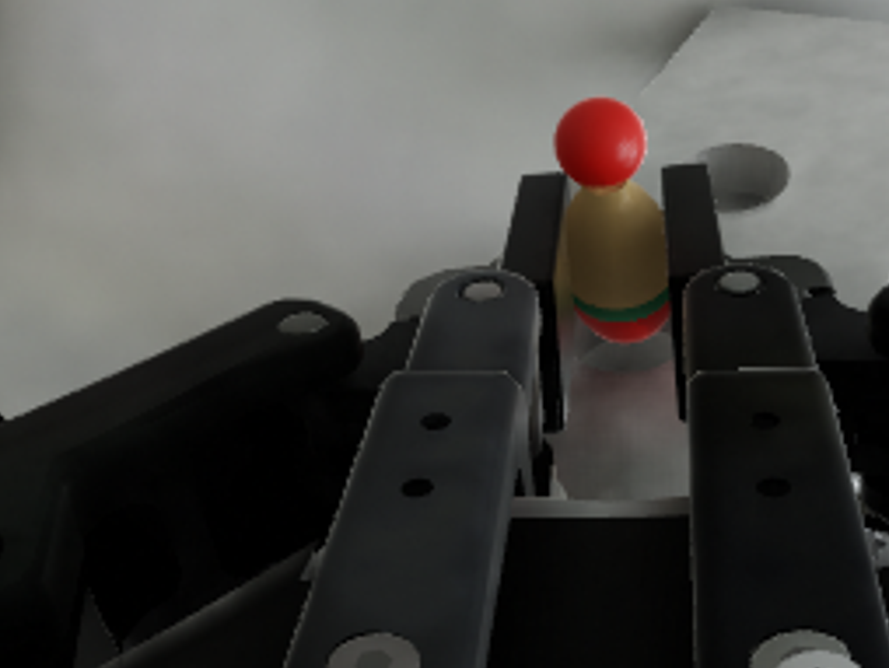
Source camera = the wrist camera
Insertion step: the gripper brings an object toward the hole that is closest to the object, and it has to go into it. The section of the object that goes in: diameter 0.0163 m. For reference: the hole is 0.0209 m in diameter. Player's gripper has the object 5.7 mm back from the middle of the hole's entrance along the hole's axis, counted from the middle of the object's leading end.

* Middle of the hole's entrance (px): (630, 324)
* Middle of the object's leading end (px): (627, 312)
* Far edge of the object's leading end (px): (622, 279)
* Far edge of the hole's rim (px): (623, 280)
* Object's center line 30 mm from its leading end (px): (603, 171)
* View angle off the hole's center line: 46.7°
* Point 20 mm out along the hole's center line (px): (613, 224)
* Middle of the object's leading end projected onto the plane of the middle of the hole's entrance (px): (632, 339)

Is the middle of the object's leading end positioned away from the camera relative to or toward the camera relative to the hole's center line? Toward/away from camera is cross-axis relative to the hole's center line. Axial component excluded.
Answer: Toward

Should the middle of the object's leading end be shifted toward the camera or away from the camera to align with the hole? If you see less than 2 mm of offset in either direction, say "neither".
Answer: Away

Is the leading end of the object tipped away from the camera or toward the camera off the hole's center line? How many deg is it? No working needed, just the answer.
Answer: Away, 9.0°

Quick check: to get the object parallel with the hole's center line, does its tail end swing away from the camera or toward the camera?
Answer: Away
